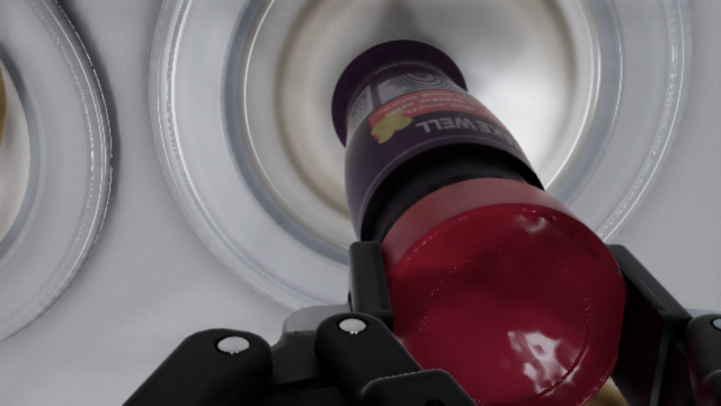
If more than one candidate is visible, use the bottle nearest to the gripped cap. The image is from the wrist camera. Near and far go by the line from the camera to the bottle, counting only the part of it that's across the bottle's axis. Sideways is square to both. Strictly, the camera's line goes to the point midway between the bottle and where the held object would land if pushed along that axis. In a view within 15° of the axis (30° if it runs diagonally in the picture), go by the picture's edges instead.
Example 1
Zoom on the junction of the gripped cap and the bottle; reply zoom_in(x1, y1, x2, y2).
zoom_in(290, 36, 660, 406)
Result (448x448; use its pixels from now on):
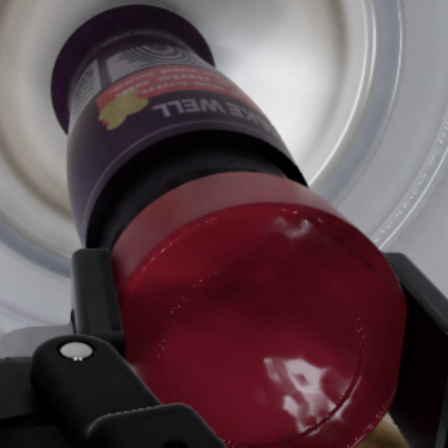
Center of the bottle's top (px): (214, 266)
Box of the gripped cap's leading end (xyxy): [97, 171, 369, 428]
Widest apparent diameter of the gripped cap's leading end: 277 px
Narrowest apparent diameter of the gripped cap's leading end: 252 px
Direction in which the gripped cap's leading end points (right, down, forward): [-0.05, -0.28, 0.96]
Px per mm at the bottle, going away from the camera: 4.4
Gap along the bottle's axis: 0.0139 m
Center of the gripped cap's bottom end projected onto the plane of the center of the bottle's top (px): (216, 266)
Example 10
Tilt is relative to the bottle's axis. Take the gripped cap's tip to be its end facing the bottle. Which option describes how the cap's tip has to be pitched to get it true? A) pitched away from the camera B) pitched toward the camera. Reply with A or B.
B
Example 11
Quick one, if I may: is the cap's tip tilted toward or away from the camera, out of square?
Away
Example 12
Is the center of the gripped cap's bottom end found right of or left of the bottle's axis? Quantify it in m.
Right, 0.0004 m
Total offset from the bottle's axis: 0.0004 m
